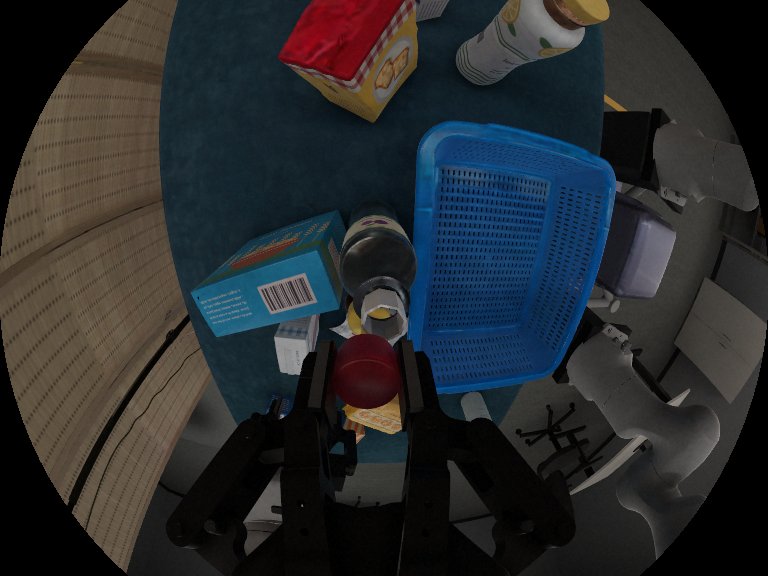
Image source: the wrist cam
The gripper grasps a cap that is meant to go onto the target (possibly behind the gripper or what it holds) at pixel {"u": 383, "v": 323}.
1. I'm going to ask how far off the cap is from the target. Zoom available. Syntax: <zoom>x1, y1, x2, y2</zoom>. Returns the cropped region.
<zoom>290, 230, 460, 400</zoom>
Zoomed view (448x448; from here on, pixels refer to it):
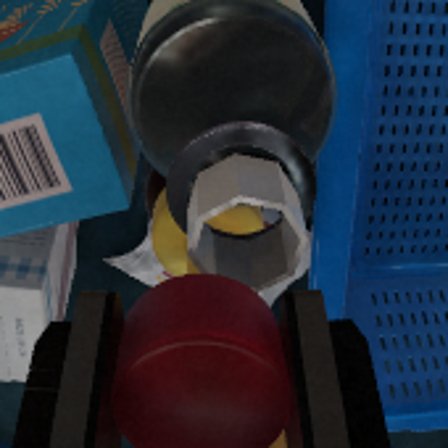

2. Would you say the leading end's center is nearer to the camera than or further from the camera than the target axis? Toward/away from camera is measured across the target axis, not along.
further

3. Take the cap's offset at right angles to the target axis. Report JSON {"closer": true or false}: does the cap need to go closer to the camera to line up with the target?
{"closer": true}

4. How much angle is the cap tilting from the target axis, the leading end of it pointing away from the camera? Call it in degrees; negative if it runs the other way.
+11.1

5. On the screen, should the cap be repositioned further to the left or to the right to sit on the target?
It should be repositioned further to the right.

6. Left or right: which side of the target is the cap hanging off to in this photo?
left

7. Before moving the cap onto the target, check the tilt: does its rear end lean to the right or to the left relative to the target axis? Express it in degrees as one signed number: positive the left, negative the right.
-0.5
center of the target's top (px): [247, 247]
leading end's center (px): [200, 343]
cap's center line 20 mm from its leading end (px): [201, 407]
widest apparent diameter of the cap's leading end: 158 px
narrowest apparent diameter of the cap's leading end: 132 px
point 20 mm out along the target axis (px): [254, 312]
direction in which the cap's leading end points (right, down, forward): [-0.06, -0.28, 0.96]
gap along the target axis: 17.5 mm
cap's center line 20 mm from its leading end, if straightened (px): [202, 424]
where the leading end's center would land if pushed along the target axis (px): [200, 285]
